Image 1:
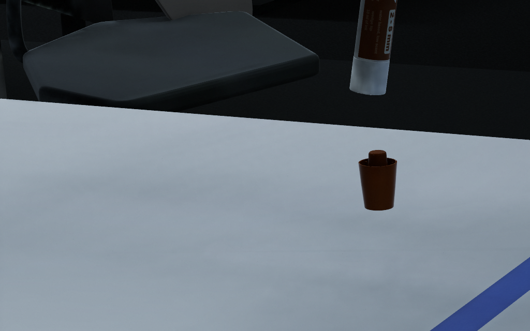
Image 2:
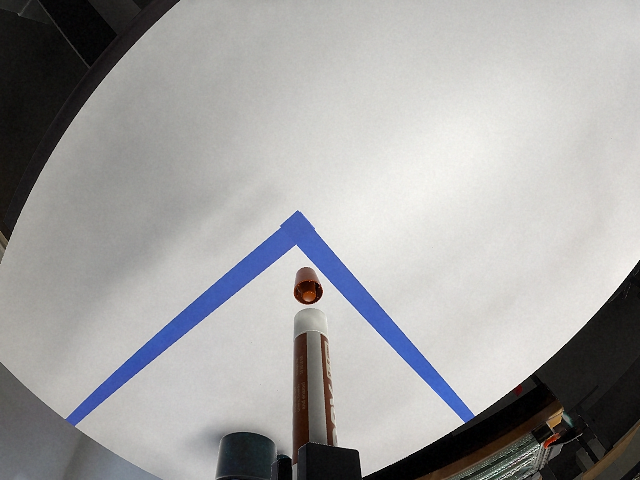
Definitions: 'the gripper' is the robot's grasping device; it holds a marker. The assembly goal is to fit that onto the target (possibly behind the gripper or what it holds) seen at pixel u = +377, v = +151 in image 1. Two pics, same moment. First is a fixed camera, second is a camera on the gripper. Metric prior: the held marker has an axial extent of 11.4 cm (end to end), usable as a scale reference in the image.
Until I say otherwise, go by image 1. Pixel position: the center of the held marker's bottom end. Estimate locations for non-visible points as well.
(367, 91)
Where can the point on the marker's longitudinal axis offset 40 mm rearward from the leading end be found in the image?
(377, 10)
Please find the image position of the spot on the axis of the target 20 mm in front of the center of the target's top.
(376, 112)
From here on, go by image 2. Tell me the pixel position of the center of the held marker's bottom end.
(310, 319)
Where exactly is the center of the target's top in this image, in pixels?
(308, 296)
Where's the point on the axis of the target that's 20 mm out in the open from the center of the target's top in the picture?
(311, 314)
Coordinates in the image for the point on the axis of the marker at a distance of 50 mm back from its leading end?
(313, 399)
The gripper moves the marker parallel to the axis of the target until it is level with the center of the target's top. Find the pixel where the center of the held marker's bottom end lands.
(306, 290)
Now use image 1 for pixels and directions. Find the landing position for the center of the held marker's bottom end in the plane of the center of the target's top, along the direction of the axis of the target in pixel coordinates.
(369, 153)
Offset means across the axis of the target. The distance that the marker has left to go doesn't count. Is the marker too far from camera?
No
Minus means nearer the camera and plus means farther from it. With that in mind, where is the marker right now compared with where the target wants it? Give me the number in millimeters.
-3.4 mm
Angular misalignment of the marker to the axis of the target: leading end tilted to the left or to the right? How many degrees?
Left, 8.9°
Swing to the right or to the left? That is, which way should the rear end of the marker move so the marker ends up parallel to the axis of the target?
Left
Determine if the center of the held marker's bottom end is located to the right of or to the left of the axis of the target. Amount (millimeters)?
Left, 3.9 mm
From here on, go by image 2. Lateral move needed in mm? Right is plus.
1.0 mm
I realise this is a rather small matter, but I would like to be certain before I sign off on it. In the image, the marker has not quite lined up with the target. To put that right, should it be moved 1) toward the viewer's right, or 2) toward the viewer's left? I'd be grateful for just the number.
1
